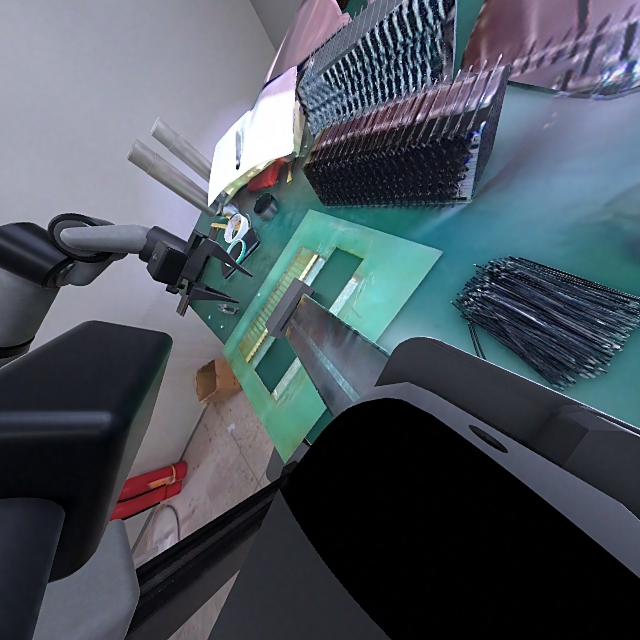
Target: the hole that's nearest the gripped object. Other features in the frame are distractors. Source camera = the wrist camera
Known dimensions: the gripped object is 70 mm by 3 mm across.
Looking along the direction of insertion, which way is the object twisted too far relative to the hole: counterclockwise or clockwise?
counterclockwise
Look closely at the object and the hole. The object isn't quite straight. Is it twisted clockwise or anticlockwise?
anticlockwise
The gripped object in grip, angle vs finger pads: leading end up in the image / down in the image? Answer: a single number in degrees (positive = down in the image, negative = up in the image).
-0.8
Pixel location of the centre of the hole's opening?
(292, 312)
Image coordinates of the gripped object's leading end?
(294, 314)
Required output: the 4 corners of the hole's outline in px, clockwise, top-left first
(303, 293), (305, 294), (281, 331), (279, 330)
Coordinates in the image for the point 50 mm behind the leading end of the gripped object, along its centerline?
(305, 327)
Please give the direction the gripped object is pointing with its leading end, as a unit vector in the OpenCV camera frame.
[-0.40, -0.35, 0.85]
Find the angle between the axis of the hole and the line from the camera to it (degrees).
26.1°
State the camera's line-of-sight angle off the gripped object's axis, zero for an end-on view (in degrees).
25.4°
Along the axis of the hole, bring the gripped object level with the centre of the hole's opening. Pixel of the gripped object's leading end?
(291, 311)
